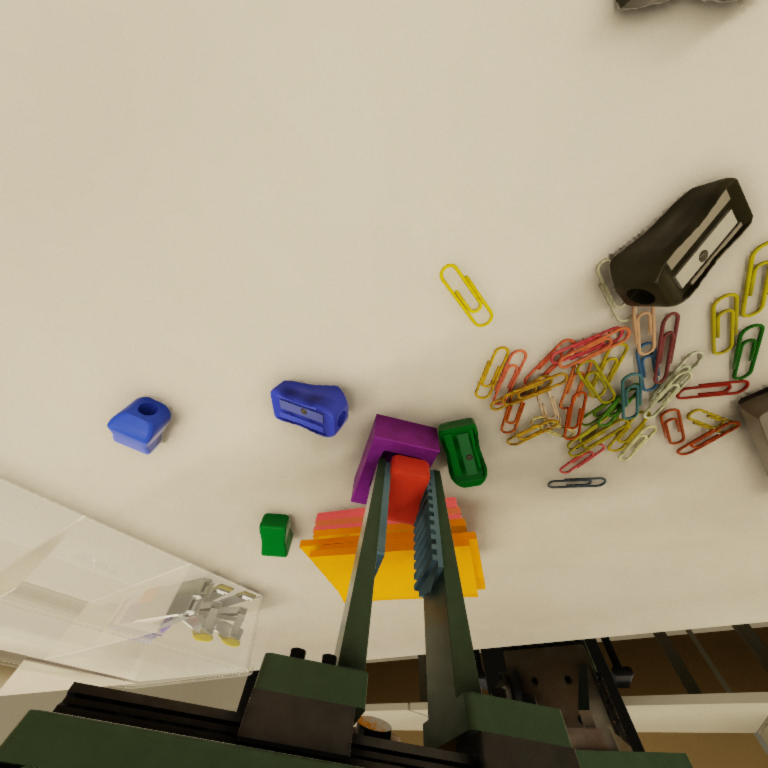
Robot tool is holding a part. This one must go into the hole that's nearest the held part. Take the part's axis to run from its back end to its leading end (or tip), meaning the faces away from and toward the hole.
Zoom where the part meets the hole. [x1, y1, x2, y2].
[340, 430, 470, 560]
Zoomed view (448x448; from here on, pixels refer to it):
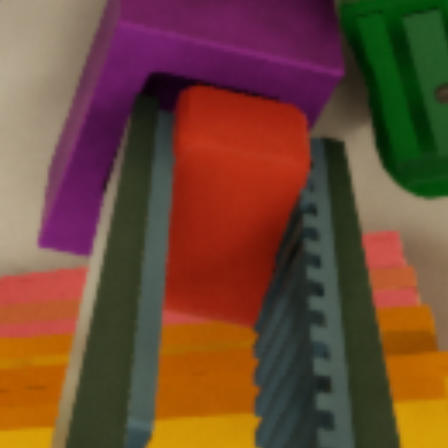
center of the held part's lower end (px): (215, 171)
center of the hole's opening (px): (183, 158)
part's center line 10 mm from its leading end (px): (215, 226)
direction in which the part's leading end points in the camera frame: [0.07, -0.52, 0.85]
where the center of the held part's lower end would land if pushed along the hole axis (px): (215, 160)
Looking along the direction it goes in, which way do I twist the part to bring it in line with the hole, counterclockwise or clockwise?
Twist it 3° clockwise.
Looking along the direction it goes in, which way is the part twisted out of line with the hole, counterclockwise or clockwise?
It's twisted 3° counterclockwise out of line.
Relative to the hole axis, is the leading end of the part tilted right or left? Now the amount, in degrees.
1° right
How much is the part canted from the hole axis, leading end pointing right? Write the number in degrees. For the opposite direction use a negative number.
+1
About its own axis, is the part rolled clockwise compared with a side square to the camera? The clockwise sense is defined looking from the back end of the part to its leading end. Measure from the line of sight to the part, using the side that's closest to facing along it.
yes
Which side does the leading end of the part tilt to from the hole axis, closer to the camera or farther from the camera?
farther
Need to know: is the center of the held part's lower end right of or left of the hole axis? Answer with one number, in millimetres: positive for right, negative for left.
+5.0
